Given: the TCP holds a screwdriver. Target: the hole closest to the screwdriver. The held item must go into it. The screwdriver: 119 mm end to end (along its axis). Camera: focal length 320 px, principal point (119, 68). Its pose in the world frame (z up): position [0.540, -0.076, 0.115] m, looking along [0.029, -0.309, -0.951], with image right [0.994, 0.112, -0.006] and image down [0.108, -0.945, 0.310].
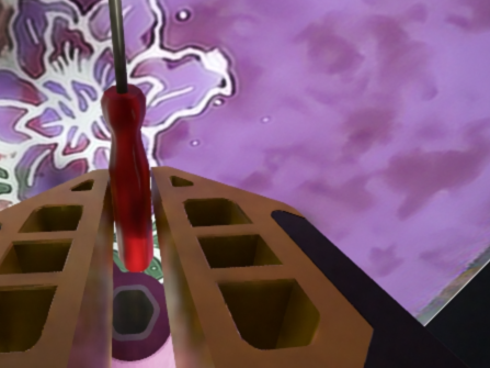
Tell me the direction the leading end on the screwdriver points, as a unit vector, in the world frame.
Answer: [0.19, -0.98, -0.06]
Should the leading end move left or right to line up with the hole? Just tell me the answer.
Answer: left
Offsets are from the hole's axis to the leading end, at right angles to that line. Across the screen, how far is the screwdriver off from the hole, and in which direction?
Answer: 3.6 mm to the right
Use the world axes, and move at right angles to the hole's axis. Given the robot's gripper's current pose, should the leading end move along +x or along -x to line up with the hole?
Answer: -x
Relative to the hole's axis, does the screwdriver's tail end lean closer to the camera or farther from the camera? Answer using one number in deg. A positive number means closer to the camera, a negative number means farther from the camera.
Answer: 3.4
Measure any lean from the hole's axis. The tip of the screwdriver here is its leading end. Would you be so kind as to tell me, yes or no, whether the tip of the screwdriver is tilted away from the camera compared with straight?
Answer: Yes
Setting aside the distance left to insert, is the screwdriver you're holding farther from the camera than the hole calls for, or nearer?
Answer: Farther
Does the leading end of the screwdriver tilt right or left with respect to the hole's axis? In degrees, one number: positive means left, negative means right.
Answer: 0.6
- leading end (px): (136, 261)
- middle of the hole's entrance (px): (130, 310)
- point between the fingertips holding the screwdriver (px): (130, 181)
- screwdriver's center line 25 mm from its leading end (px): (131, 198)
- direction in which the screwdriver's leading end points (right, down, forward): [0.08, 0.93, 0.36]
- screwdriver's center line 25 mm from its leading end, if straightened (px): (129, 194)
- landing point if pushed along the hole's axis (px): (141, 304)
